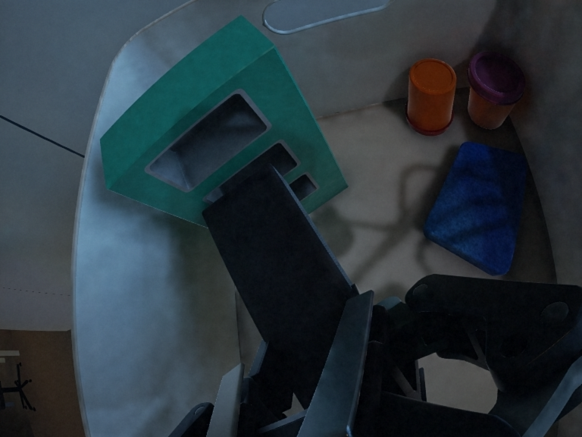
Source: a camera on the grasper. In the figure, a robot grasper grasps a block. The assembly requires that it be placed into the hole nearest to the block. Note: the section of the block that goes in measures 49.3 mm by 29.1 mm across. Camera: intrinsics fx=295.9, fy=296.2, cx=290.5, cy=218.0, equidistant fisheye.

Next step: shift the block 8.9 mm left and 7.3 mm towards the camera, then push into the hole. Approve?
No. That move goes the wrong way. Twist the block 2 deg counterclockwise, as seen from its rear end. Move the block 8.9 mm right and 7.3 mm towards the camera. Then push it straight in.

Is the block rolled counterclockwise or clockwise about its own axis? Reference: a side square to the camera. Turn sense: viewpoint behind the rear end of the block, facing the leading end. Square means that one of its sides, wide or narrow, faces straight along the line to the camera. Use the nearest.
counterclockwise

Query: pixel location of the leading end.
(243, 194)

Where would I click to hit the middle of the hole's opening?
(253, 180)

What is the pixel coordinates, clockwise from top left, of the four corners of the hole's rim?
(204, 198), (279, 141), (298, 164), (232, 212)

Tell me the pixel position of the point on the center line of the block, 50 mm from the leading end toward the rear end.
(283, 265)

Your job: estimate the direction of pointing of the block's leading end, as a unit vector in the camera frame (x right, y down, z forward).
[-0.49, -0.79, 0.38]

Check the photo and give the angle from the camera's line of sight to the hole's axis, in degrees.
57 deg

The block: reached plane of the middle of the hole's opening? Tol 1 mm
yes

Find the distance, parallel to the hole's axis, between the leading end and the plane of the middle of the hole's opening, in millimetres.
0.6 mm

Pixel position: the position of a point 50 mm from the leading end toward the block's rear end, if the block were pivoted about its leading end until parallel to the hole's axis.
(283, 266)

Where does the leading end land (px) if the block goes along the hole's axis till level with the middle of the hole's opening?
(243, 193)
